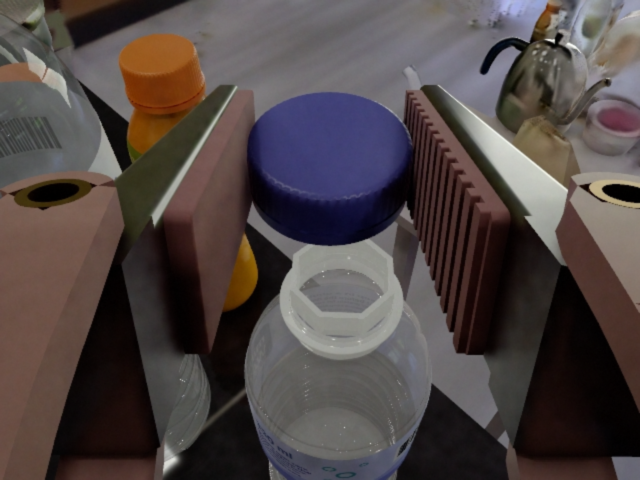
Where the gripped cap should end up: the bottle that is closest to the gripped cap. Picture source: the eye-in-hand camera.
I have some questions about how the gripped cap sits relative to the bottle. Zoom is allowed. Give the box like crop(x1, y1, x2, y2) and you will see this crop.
crop(150, 70, 490, 410)
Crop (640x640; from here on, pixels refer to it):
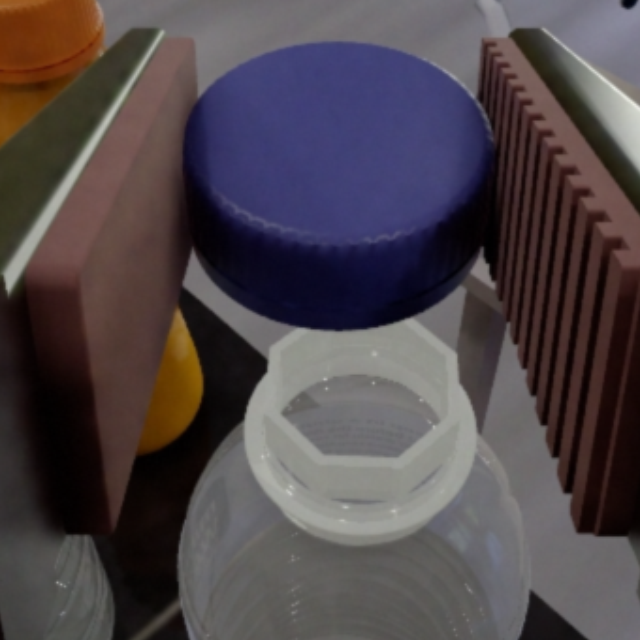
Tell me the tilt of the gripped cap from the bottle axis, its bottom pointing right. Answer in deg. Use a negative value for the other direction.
0
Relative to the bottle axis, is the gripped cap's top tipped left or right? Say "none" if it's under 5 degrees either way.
none
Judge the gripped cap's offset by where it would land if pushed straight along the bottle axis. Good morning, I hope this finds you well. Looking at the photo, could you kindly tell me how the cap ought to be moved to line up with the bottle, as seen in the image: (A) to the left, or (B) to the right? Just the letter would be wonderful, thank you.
B
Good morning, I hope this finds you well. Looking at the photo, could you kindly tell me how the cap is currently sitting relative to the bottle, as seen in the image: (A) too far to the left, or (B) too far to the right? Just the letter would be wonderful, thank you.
A
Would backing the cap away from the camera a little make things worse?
Yes
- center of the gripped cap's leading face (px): (336, 216)
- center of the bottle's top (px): (362, 382)
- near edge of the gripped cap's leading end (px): (331, 331)
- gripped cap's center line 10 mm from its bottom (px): (338, 143)
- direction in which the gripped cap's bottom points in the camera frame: [0.00, 0.63, 0.78]
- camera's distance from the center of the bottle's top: 12.4 cm
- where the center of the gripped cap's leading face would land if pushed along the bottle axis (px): (334, 364)
